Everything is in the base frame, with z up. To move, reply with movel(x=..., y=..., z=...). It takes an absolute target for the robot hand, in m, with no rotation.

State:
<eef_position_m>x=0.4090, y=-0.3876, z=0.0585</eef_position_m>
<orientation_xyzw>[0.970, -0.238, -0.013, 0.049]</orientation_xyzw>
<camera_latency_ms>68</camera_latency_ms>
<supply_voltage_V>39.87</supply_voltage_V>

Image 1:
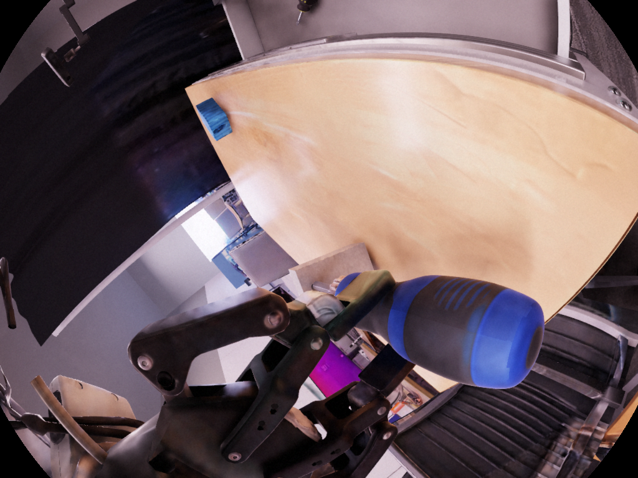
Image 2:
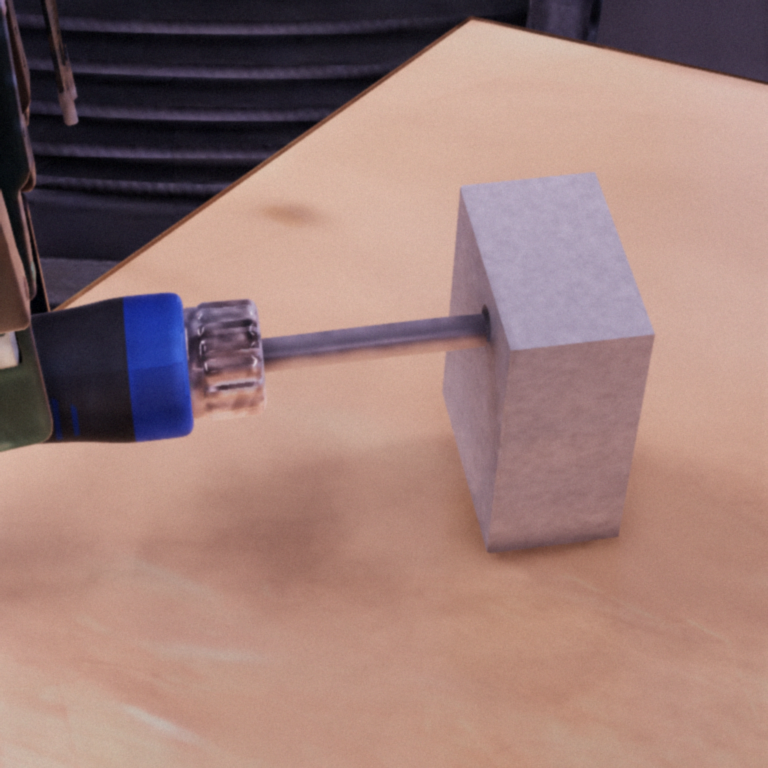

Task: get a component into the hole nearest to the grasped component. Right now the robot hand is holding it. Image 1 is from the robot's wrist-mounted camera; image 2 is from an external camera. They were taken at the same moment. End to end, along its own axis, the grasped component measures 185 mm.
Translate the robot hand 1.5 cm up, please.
movel(x=0.4090, y=-0.3876, z=0.0735)
